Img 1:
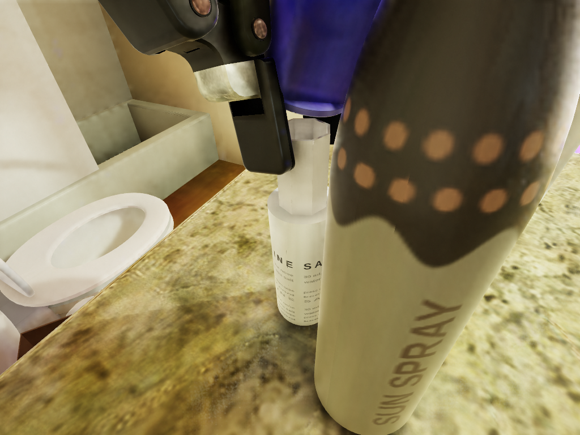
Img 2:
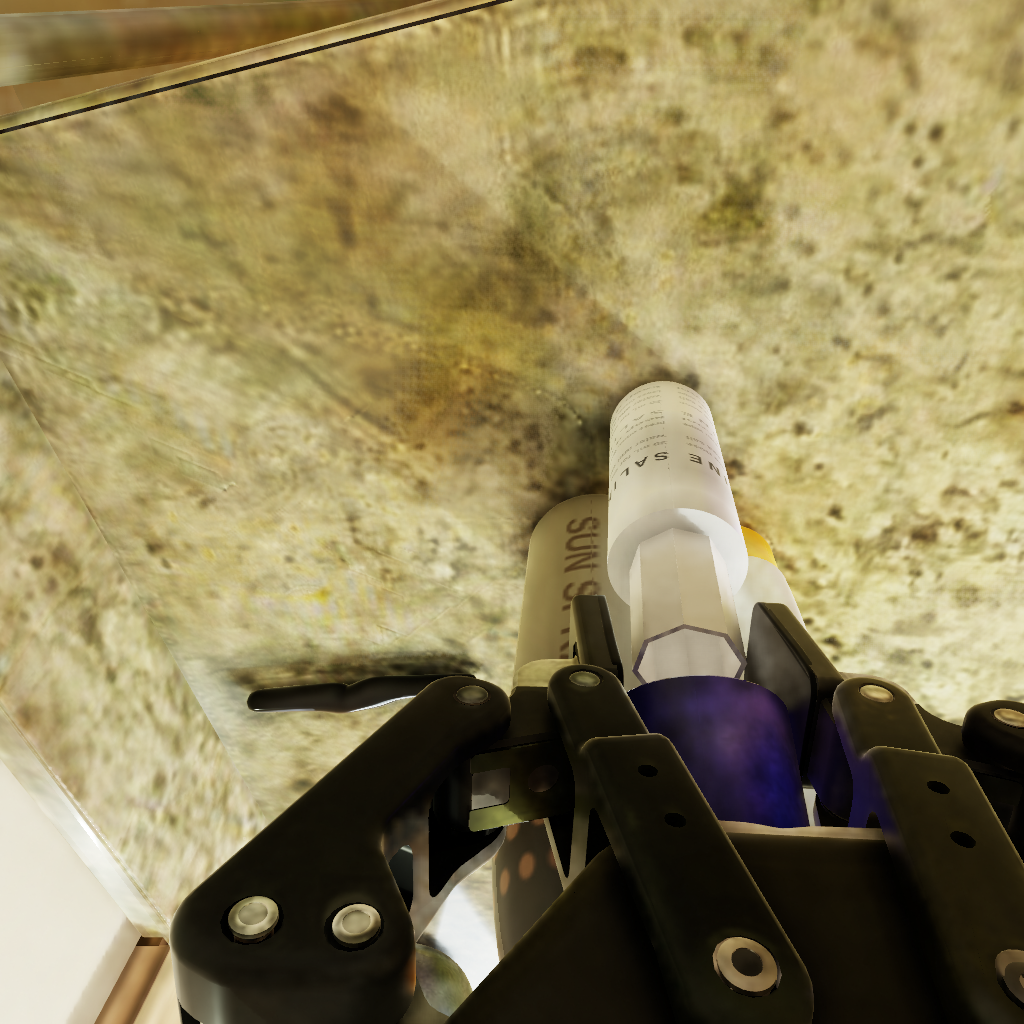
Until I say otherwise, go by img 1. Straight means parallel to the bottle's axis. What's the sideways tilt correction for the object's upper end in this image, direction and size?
Left, 13.9°
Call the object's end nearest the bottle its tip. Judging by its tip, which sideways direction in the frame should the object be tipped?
Right
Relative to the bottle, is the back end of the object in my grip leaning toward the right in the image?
Yes
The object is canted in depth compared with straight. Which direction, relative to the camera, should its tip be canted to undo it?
Toward the camera
